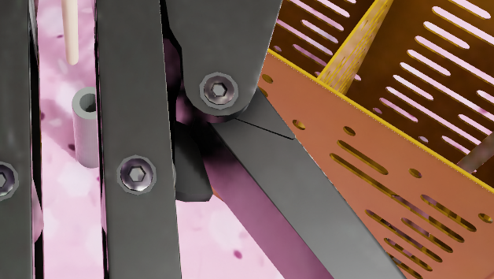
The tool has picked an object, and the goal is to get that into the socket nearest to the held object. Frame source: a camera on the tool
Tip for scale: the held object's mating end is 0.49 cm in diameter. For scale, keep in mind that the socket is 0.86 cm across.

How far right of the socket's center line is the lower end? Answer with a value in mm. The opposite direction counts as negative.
-6.0
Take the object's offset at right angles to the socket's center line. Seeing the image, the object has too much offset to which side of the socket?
The left
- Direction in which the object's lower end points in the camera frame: [0.02, 0.45, 0.89]
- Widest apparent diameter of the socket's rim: 21 px
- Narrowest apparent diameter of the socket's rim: 19 px
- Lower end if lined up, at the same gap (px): (88, 55)
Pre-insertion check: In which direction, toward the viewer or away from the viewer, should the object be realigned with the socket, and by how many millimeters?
Away from the viewer, 2.0 mm
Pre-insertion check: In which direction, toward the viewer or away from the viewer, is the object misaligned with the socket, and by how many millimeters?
Toward the viewer, 2.0 mm
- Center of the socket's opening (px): (90, 102)
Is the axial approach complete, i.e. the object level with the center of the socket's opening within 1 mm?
No
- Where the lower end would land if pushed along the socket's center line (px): (75, 108)
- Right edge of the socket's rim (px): (100, 102)
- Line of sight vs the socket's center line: 27°
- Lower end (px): (72, 60)
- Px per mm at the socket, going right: 2.4
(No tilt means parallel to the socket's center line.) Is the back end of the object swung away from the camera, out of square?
No
